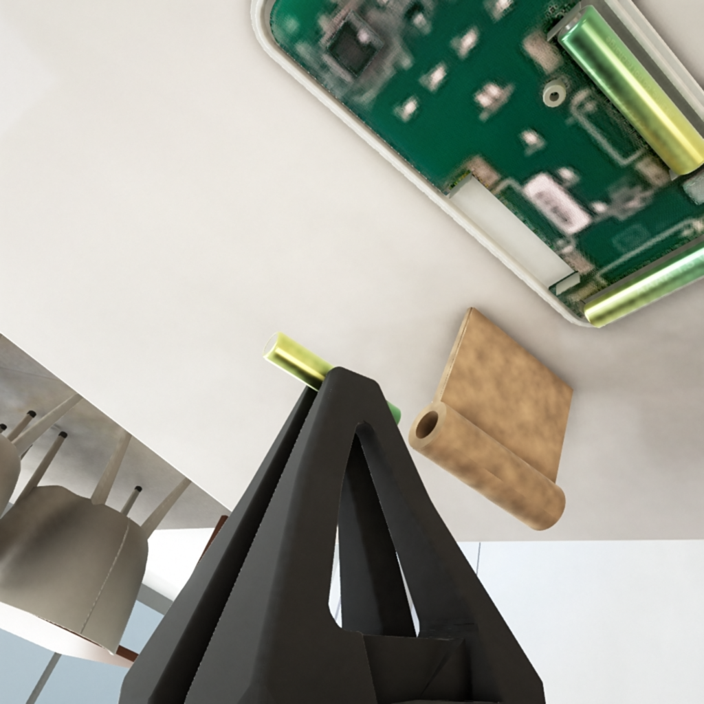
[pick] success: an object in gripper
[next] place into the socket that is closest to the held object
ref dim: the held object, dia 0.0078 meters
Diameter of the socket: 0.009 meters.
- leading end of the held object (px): [394, 422]
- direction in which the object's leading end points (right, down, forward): [0.76, 0.51, 0.41]
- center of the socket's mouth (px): [426, 424]
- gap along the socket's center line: 8.9 mm
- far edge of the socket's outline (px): [420, 420]
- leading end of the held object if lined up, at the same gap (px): [403, 408]
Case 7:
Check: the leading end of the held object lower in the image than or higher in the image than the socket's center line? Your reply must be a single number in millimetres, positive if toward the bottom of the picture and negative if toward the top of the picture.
4.6
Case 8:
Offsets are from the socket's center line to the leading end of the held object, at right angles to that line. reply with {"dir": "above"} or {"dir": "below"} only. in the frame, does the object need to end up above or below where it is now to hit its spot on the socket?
{"dir": "above"}
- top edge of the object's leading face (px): [402, 410]
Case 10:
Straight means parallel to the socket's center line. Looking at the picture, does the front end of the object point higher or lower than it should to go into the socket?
higher
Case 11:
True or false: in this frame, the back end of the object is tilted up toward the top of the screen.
False
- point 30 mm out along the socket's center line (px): [343, 366]
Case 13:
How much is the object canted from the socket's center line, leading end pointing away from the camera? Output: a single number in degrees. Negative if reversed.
6
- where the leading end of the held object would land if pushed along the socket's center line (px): [418, 438]
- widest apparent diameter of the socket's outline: 32 px
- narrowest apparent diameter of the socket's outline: 16 px
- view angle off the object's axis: 58 deg
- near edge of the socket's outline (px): [433, 429]
